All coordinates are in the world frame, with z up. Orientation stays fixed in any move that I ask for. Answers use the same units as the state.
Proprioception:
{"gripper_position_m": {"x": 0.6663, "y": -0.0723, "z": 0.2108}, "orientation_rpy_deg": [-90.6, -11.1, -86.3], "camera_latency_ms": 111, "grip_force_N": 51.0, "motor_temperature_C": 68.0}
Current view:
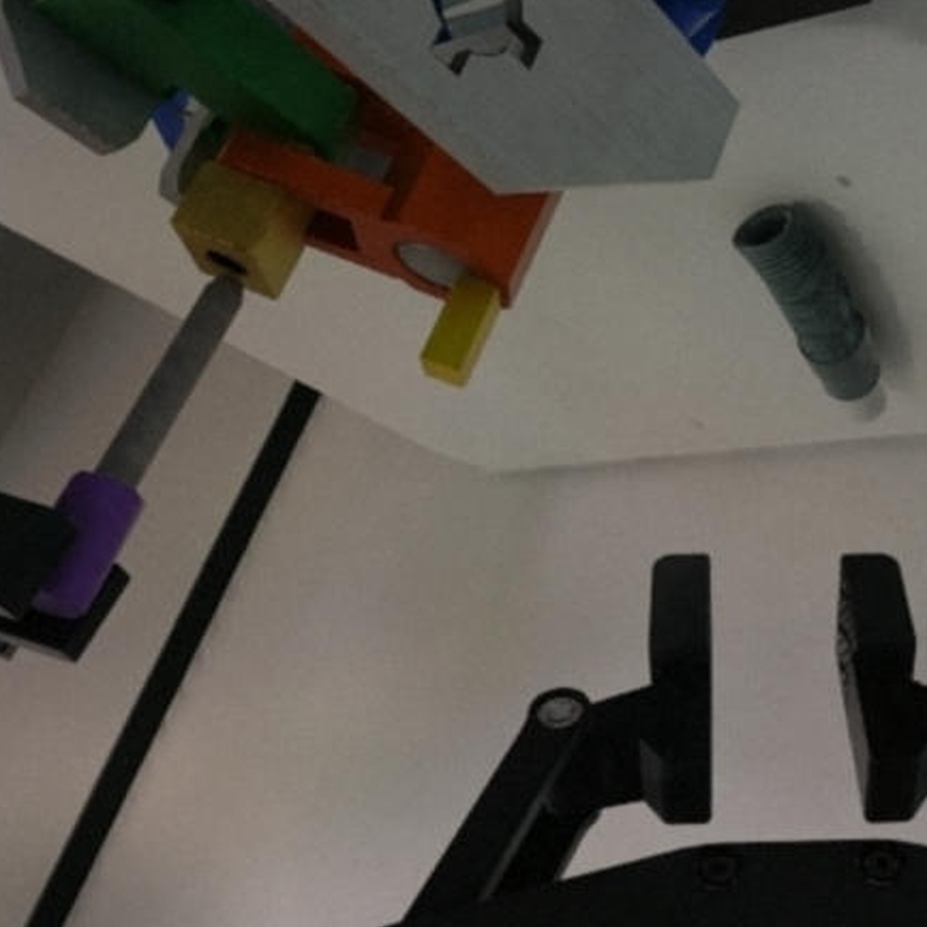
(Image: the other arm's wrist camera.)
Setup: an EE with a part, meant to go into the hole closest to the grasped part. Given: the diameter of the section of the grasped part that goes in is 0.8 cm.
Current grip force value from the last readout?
51.0 N
